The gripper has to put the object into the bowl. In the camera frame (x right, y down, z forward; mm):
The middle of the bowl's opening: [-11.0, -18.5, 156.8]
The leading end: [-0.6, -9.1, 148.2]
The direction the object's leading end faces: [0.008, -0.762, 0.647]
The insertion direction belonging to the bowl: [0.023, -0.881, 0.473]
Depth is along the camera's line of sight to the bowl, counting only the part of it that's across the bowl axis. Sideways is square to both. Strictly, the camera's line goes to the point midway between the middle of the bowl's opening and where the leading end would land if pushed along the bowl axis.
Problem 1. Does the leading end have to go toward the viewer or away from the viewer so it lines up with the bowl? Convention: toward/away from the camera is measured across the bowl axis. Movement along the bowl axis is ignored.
Away
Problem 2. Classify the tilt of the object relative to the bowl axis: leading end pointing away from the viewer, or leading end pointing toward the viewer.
Away
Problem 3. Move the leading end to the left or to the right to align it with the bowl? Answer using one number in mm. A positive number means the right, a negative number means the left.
-10.5
